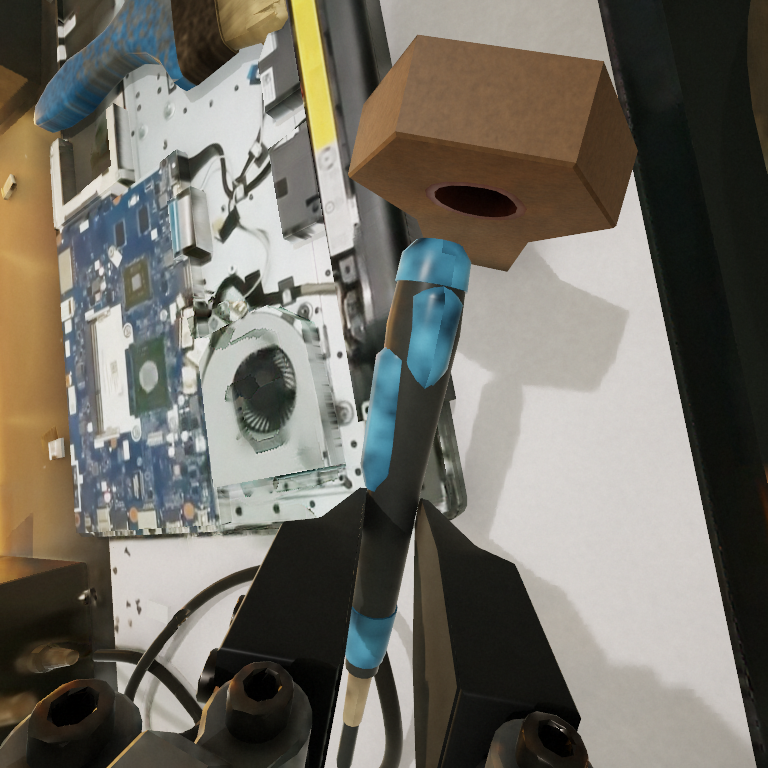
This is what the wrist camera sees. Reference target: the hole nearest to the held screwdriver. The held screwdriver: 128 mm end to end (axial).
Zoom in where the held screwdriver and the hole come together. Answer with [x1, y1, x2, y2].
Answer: [210, 70, 660, 520]
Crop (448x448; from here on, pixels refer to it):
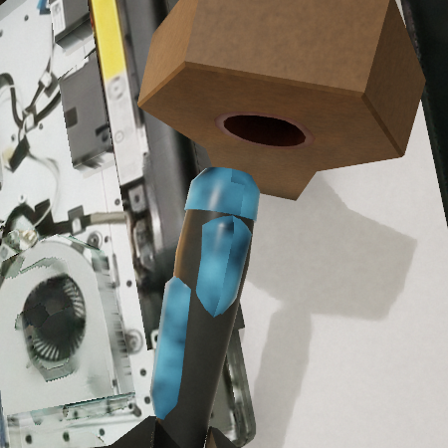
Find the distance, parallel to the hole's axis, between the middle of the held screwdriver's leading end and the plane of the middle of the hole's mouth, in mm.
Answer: 9.8 mm
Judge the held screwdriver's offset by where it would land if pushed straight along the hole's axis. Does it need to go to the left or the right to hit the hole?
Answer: right
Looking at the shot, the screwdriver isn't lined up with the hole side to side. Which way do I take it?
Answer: Right
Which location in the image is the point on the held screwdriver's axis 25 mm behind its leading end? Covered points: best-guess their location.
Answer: (206, 290)
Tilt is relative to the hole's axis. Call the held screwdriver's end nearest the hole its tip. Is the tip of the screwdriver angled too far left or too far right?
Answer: Too far left
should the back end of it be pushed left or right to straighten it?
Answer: left
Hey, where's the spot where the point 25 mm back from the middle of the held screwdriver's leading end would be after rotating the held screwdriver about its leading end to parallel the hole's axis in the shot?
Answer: (199, 288)
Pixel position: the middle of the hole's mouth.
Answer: (264, 131)
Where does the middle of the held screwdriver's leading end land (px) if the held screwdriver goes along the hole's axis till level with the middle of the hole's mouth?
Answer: (239, 126)
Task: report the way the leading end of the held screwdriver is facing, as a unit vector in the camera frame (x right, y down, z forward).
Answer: [0.17, -0.98, -0.12]
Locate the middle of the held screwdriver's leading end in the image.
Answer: (228, 173)
